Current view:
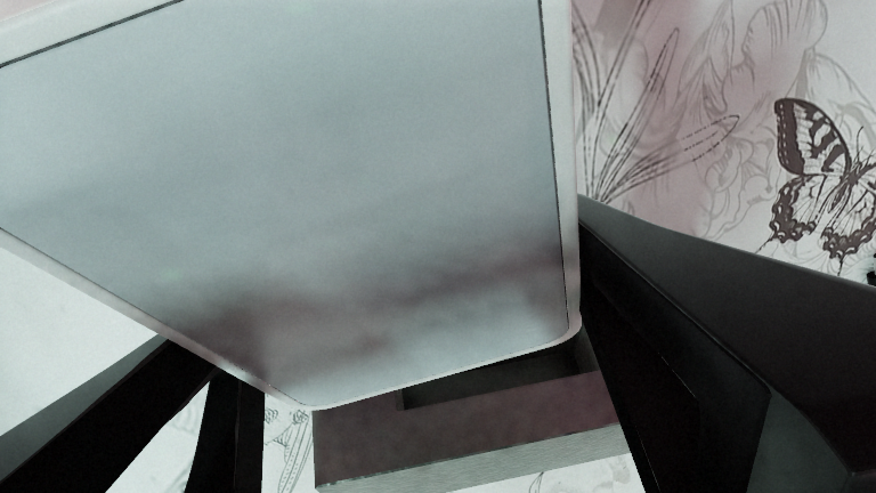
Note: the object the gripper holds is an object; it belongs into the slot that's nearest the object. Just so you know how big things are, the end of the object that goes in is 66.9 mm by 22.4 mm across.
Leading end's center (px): [431, 335]
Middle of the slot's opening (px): [497, 354]
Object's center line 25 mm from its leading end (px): [400, 290]
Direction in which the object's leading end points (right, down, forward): [0.24, 0.50, 0.83]
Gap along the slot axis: 41.4 mm
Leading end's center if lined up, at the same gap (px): [501, 284]
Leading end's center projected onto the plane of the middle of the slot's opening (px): [441, 398]
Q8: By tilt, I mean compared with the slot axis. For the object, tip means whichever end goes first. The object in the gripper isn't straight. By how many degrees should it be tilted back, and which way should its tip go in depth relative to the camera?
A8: 5°, tip toward the camera
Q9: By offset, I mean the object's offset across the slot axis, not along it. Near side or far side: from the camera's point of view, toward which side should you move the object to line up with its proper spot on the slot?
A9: Far side
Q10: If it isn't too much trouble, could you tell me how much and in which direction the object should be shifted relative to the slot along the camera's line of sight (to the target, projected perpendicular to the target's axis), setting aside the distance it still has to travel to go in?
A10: 13.6 mm away from the camera
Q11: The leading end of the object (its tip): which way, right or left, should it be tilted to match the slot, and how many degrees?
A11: Left, 10°
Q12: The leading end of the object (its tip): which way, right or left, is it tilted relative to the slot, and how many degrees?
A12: Right, 10°
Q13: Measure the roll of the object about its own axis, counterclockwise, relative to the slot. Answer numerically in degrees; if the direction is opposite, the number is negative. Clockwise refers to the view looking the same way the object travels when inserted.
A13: 0
